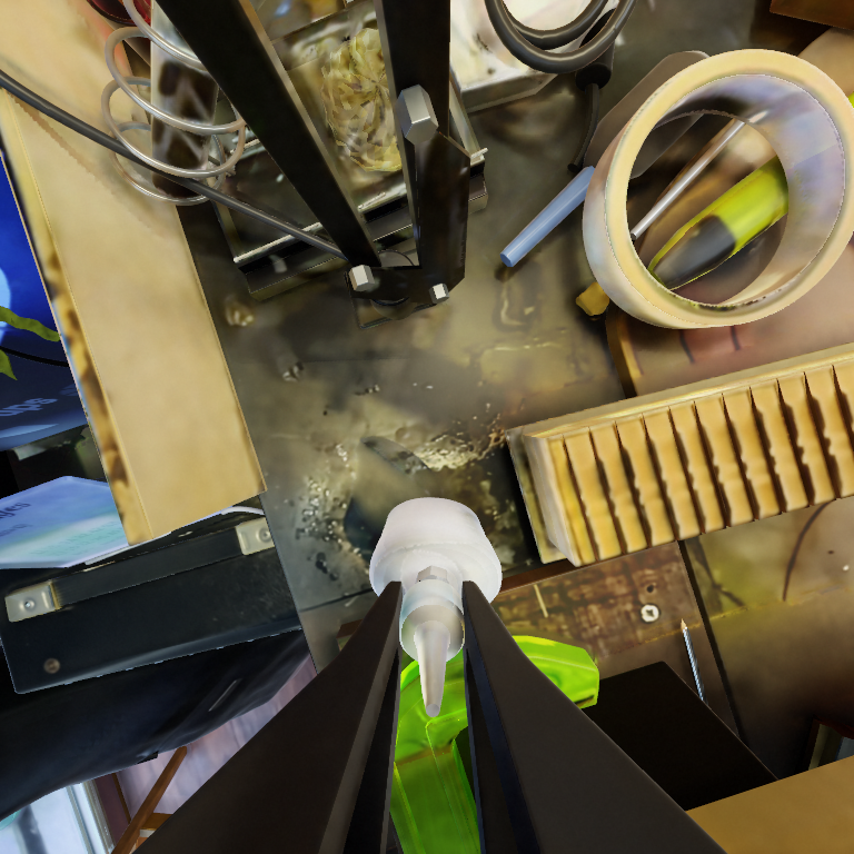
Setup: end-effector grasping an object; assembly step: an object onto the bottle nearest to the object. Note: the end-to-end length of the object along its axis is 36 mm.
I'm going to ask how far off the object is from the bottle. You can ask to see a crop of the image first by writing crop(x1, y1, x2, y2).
crop(300, 520, 530, 750)
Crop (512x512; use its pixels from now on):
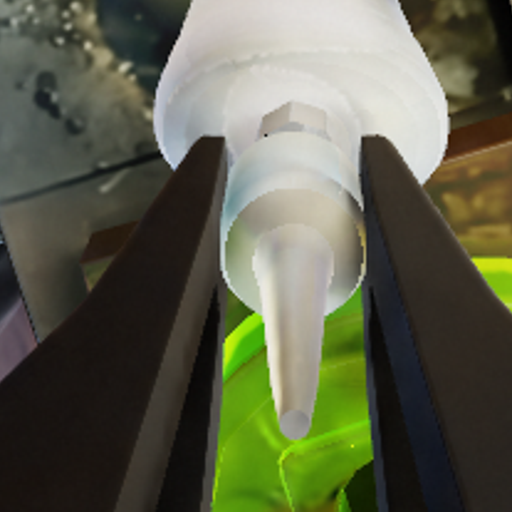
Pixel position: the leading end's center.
[293, 200]
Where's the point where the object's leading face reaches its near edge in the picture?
[293, 131]
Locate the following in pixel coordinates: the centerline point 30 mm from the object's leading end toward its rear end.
[294, 378]
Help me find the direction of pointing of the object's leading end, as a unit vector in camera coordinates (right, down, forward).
[0.01, -0.05, 1.00]
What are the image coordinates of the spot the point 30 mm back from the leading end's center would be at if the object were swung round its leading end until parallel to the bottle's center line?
[291, 366]
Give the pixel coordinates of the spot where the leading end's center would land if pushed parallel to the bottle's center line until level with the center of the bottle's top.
[293, 147]
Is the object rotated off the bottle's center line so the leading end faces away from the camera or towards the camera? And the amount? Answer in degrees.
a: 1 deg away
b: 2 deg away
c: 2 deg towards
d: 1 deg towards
c
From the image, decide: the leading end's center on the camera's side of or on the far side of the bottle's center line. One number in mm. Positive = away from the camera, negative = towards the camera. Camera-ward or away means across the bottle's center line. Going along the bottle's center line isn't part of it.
-2.7
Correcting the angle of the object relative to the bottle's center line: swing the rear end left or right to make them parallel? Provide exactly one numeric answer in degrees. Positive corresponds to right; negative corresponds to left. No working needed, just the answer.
0
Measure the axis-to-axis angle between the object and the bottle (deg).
2 deg
